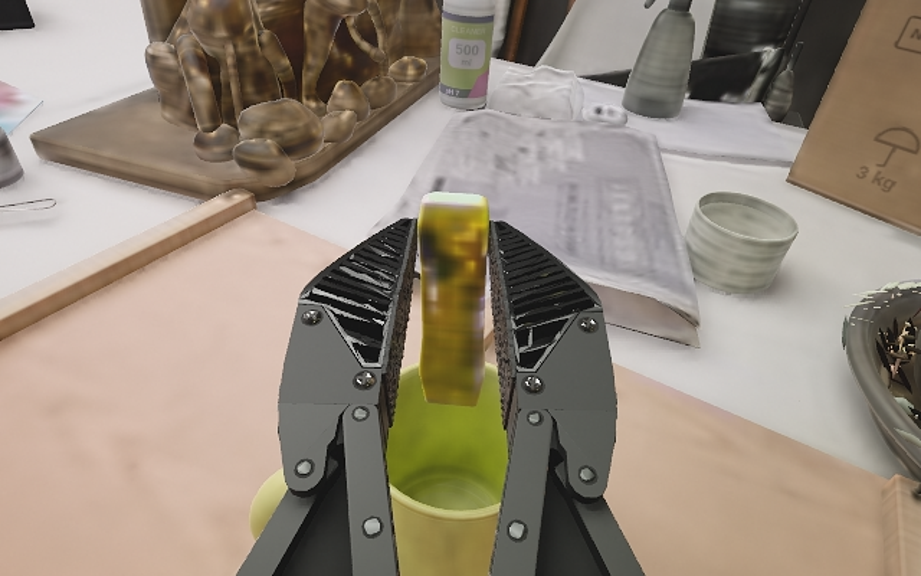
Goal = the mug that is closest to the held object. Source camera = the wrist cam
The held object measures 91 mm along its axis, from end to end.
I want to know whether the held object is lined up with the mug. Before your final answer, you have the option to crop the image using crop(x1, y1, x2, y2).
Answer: crop(290, 110, 720, 540)
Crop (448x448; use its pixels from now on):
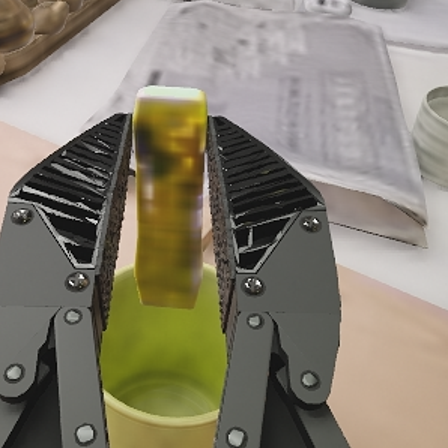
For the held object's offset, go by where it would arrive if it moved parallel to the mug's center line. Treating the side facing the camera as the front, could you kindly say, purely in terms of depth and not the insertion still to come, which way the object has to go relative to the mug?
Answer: Toward the front
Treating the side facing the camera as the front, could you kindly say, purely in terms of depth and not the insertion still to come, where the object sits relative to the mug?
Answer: Behind it
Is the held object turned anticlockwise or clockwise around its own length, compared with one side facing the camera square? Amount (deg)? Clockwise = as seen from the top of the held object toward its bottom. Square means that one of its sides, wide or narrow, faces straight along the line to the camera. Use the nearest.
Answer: Clockwise, 6.5 deg
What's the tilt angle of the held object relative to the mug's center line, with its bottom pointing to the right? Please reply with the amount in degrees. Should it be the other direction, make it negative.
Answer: 3.3
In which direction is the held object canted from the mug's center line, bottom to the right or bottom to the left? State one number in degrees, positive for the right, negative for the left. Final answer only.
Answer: 3.3
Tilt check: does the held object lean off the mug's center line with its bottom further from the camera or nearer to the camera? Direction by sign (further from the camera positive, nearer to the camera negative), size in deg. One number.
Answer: -3.7
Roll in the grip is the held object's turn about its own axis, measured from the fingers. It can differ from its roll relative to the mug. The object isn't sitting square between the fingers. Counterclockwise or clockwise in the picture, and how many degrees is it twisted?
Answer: Clockwise, 5.8°
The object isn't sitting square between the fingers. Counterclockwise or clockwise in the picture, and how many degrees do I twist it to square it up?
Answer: Counterclockwise, 5.8°
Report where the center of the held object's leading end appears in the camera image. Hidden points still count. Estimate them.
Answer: (168, 301)
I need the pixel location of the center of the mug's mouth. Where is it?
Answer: (174, 329)
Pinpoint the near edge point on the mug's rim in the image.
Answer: (166, 416)
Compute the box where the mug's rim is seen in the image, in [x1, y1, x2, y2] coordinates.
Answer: [79, 261, 267, 416]
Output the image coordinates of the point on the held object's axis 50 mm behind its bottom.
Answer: (168, 202)
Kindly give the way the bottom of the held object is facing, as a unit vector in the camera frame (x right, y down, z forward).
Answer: [-0.01, 0.82, 0.57]
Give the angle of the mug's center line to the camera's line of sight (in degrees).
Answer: 37.2 deg
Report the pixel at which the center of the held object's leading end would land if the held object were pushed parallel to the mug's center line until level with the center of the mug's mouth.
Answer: (168, 305)
